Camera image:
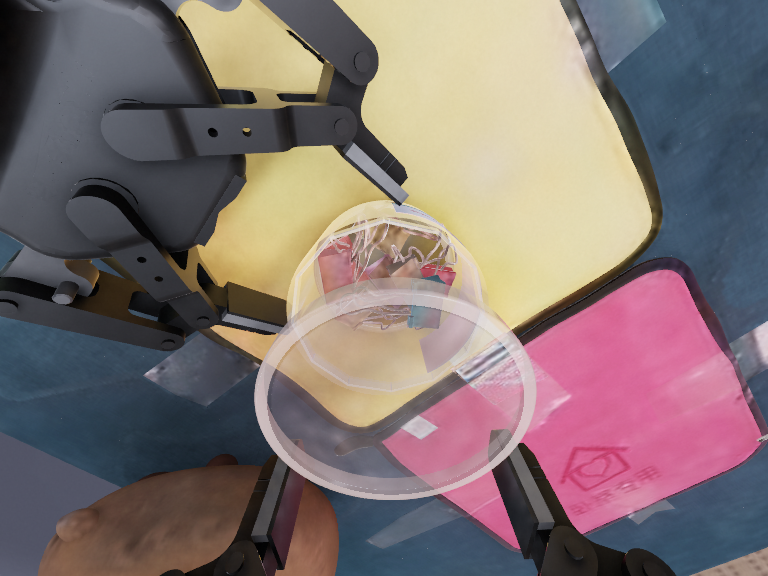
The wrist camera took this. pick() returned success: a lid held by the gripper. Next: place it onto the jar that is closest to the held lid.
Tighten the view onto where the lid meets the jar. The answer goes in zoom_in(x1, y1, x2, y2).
zoom_in(140, 100, 580, 540)
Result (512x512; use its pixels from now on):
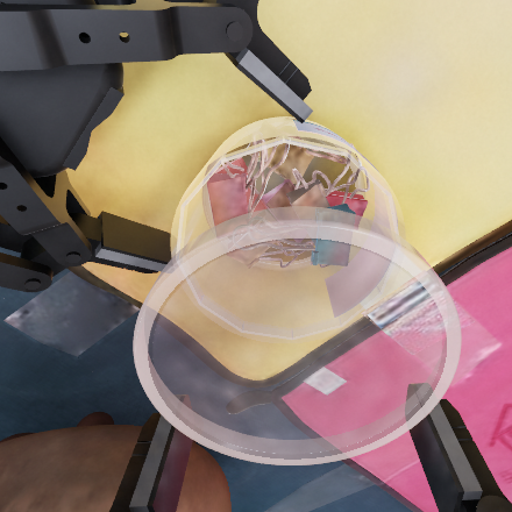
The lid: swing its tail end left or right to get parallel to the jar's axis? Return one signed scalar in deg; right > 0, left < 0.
1.1
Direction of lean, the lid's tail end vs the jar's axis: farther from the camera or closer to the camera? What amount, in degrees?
0.3 deg farther
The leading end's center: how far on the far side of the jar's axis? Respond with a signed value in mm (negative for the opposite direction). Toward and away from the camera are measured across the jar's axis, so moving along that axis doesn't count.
16
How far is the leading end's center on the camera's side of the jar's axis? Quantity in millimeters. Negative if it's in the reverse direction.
-16
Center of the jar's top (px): [289, 253]
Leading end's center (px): [296, 344]
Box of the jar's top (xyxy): [176, 141, 399, 338]
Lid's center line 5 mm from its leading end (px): [297, 356]
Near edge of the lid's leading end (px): [283, 206]
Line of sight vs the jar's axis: 29.9 deg
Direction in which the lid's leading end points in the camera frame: [-0.01, -0.41, 0.91]
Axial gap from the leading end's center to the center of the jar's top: 33 mm
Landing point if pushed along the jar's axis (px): [291, 286]
